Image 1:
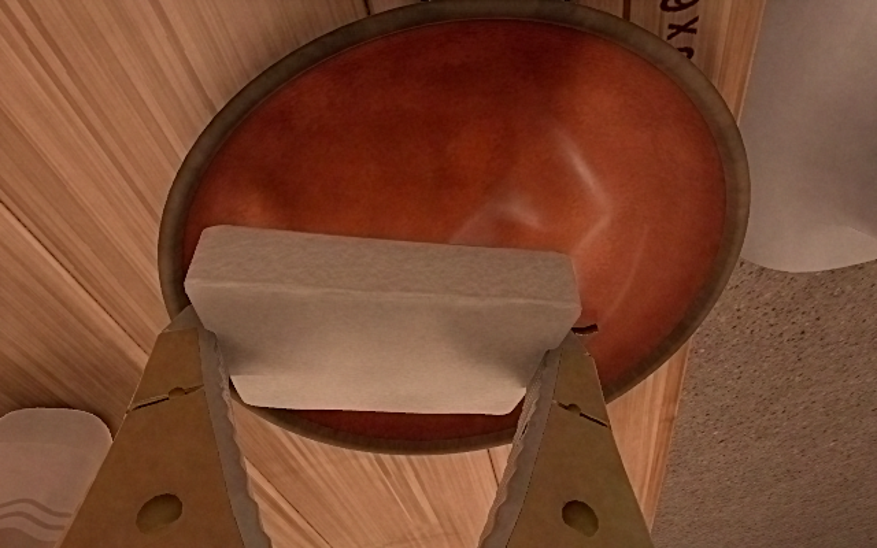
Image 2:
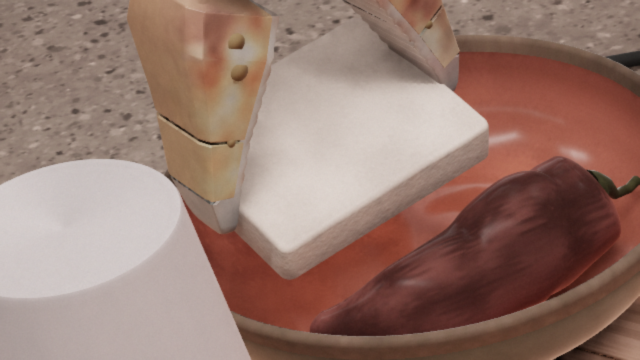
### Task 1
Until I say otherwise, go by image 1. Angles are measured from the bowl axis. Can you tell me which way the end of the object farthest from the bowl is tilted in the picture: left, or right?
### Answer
Left
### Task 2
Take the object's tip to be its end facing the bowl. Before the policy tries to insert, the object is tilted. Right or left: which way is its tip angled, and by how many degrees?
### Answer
Right, 7.7 degrees
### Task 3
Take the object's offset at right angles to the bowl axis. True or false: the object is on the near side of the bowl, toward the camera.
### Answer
True
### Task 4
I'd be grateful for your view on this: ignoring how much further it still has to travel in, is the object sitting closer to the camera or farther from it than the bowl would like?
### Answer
closer
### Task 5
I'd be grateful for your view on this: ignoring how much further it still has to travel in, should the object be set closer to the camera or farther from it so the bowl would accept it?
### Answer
farther
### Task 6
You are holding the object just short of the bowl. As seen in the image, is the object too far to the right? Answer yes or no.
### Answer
No
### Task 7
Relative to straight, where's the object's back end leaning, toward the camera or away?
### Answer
It's leaning away from the camera.
